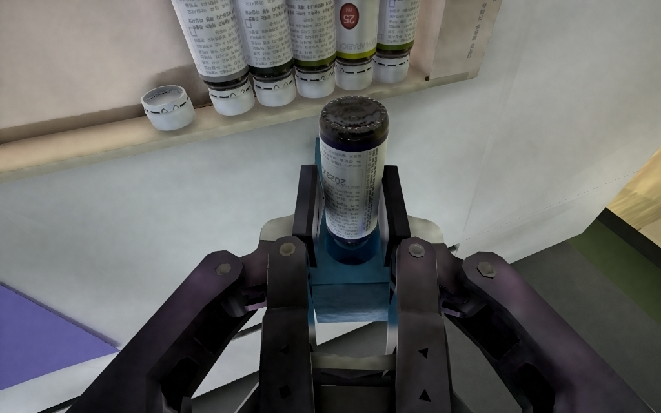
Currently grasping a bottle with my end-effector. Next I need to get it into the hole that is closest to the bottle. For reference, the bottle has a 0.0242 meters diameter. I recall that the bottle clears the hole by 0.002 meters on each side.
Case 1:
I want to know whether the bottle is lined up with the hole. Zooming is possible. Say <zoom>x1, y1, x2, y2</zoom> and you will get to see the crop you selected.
<zoom>220, 70, 460, 310</zoom>
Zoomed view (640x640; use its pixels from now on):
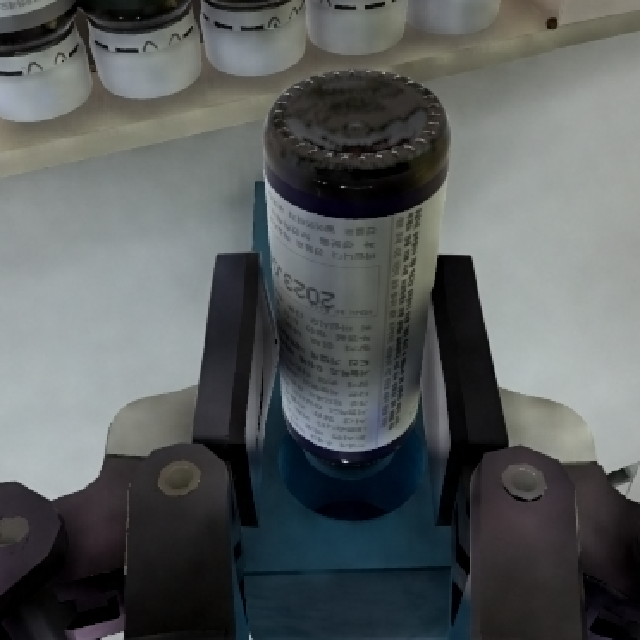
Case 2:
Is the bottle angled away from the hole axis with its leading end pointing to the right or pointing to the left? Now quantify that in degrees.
0.5 deg left
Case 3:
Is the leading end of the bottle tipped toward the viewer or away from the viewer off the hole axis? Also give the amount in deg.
1.1 deg away
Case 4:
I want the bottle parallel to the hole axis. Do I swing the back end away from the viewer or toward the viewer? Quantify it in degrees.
1.1 deg away
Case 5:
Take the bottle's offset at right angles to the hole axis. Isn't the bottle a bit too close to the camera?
No
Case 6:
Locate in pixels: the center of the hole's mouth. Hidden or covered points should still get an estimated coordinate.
(351, 456)
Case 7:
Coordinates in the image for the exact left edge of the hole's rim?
(278, 455)
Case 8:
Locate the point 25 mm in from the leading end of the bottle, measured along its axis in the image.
(351, 352)
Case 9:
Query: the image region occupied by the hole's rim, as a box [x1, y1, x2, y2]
[278, 399, 425, 520]
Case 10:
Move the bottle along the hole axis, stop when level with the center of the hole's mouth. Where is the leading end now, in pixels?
(348, 448)
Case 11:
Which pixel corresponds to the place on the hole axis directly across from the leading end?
(351, 447)
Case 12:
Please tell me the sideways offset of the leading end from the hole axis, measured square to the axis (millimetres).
2.0
